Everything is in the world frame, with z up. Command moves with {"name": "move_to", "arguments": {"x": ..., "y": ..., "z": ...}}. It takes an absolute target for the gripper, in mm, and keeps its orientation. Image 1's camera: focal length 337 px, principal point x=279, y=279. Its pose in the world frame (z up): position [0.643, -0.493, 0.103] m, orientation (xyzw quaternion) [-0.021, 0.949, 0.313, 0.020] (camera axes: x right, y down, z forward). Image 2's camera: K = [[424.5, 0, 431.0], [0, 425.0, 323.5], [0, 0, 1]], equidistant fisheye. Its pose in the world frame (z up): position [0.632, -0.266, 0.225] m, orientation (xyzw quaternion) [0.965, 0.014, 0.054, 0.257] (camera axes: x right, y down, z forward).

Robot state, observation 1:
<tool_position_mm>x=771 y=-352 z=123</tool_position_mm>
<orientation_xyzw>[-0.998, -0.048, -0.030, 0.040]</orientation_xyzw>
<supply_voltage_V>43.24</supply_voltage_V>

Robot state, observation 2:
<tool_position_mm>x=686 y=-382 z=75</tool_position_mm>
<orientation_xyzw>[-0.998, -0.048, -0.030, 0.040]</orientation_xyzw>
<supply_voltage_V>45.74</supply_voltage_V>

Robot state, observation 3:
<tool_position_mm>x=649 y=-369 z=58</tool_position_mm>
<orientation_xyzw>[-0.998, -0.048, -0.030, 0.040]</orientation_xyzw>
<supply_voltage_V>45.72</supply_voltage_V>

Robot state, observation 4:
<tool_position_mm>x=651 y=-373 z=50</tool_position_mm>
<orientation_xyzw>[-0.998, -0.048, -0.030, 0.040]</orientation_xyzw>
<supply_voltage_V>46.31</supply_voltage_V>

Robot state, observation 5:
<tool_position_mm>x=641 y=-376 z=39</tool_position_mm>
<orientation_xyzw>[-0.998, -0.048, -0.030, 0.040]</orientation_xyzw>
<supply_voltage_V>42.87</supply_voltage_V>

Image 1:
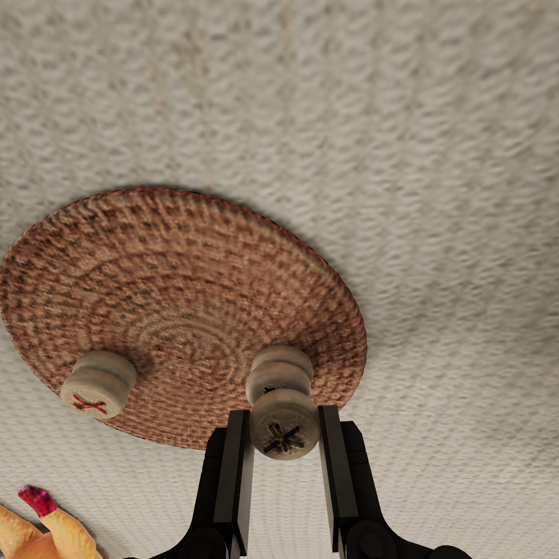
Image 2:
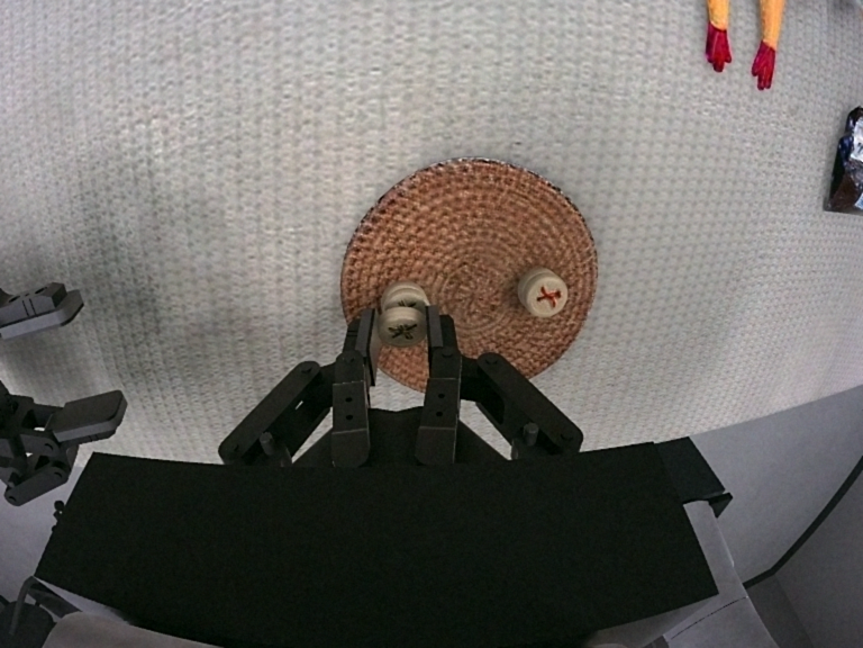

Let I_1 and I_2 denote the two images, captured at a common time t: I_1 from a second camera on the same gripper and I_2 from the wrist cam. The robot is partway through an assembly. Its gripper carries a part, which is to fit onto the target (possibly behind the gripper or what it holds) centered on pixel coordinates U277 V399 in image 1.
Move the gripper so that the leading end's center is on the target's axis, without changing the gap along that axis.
{"name": "move_to", "arguments": {"x": 644, "y": -376, "z": 39}}
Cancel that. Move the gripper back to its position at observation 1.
{"name": "move_to", "arguments": {"x": 771, "y": -352, "z": 123}}
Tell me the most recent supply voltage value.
42.87 V
